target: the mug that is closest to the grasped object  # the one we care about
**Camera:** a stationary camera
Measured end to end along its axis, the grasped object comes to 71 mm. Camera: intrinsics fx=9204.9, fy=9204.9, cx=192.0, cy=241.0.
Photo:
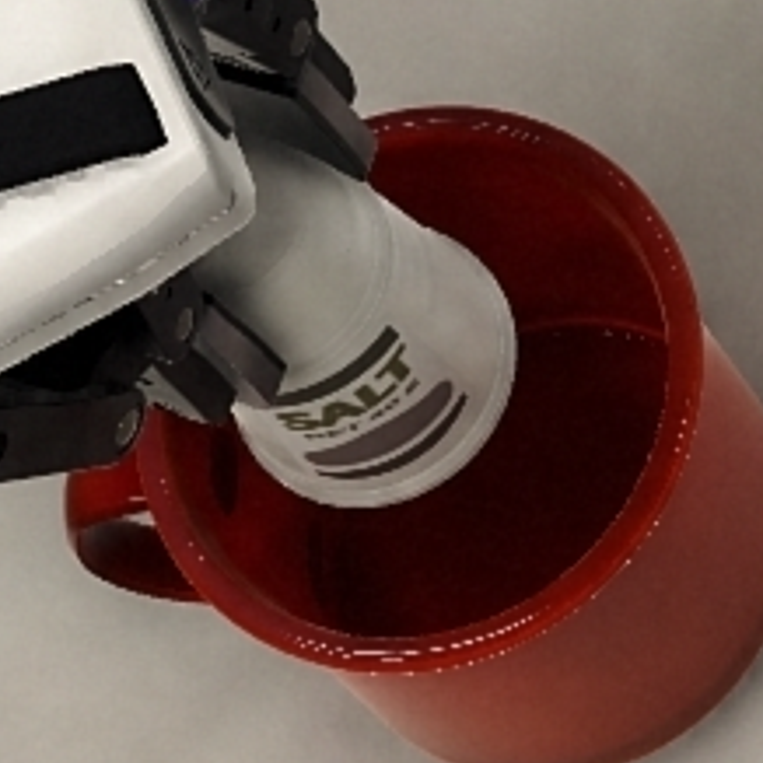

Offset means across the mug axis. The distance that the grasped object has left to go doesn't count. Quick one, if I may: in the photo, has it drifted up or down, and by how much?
Up, 2 mm
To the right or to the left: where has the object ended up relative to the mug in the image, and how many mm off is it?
To the left, 5 mm
